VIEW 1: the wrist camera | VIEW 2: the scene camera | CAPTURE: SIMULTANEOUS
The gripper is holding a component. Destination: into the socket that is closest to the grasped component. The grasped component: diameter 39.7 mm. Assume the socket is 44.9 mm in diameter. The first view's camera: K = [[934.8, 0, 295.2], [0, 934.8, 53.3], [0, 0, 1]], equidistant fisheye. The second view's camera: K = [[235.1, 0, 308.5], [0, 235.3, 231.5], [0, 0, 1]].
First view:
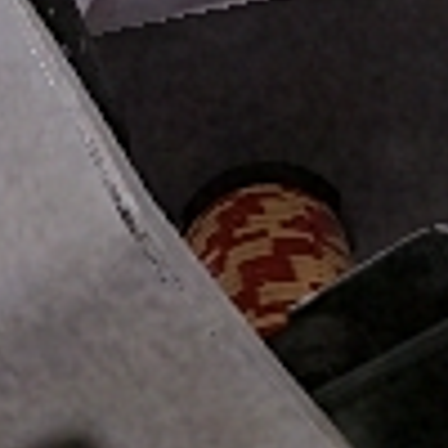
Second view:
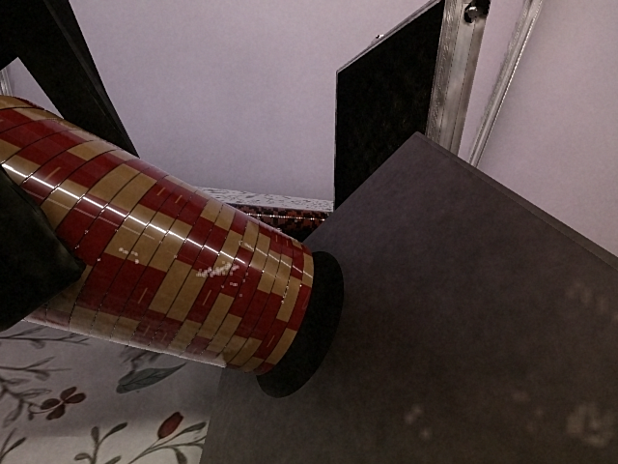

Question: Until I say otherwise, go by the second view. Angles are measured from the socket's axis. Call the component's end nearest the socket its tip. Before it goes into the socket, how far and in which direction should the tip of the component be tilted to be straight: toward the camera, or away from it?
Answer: 2.1° away from the camera

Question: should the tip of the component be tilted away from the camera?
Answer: yes

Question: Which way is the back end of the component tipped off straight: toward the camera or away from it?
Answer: The back end is tipped away from the camera.

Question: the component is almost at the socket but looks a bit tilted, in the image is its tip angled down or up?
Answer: its tip is angled up.

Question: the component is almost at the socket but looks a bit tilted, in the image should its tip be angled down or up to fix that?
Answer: its tip should be angled down.

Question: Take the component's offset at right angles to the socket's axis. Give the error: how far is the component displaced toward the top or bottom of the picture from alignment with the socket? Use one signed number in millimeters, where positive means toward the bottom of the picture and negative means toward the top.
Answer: -1.0 mm

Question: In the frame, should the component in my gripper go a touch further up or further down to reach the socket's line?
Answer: down

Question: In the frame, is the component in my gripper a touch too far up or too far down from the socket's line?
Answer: up
